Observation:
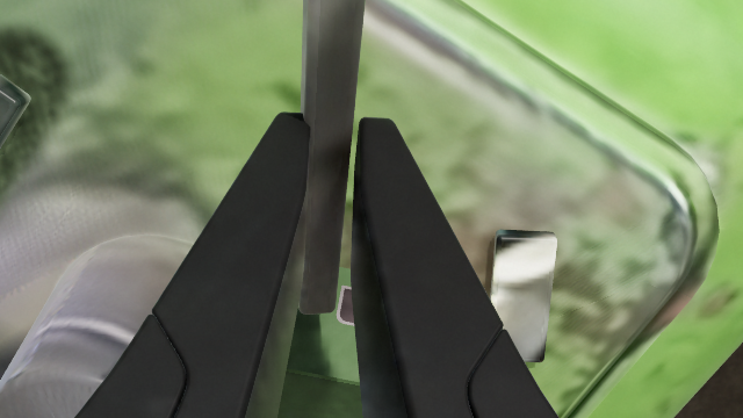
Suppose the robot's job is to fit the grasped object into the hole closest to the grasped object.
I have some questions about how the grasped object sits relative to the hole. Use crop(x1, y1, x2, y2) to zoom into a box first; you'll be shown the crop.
crop(130, 120, 420, 410)
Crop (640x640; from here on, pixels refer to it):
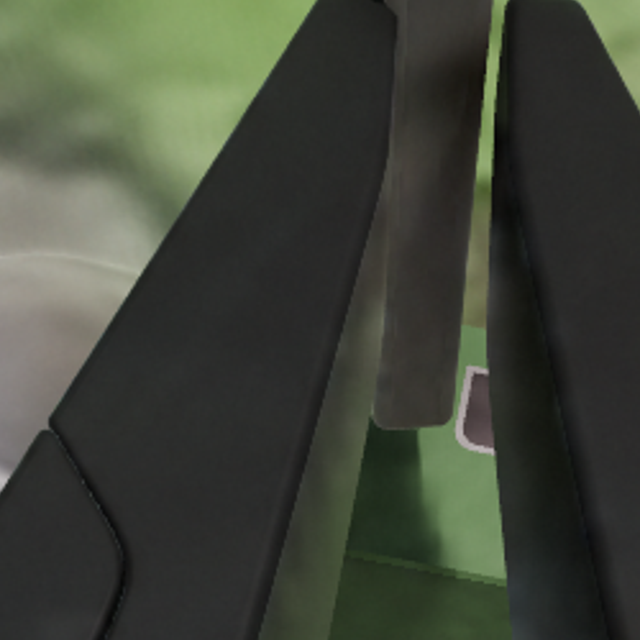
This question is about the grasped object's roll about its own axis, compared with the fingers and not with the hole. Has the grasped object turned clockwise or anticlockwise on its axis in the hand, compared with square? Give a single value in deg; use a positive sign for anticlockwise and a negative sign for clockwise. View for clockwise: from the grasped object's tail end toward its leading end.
7
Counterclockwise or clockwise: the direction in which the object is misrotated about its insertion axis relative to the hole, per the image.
counterclockwise
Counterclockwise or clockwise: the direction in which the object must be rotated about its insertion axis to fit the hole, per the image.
clockwise
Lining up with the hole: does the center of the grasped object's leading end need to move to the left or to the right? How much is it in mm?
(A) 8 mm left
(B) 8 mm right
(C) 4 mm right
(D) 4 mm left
B
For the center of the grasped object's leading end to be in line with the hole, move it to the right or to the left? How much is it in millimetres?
Right, 8 mm
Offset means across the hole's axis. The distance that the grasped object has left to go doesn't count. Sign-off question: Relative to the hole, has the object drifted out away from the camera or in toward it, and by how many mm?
In toward the camera, 6 mm
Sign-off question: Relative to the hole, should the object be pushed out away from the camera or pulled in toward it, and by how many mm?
Out away from the camera, 6 mm
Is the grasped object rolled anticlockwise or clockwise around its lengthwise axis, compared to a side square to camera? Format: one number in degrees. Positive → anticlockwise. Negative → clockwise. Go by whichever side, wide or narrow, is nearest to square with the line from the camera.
8
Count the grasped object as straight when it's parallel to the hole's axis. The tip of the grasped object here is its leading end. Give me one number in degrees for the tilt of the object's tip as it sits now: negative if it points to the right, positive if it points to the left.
-3°
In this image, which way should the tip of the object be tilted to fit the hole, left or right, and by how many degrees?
Left, 3 degrees
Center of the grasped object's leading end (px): [410, 400]
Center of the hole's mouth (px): [508, 414]
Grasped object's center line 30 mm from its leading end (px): [426, 139]
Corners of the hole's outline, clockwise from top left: [473, 372], [554, 388], [544, 458], [459, 441]
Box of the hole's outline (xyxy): [459, 372, 554, 458]
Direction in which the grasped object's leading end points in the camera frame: [-0.09, 0.62, 0.78]
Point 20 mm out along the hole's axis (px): [545, 268]
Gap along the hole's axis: 8 mm
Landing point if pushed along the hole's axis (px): [400, 456]
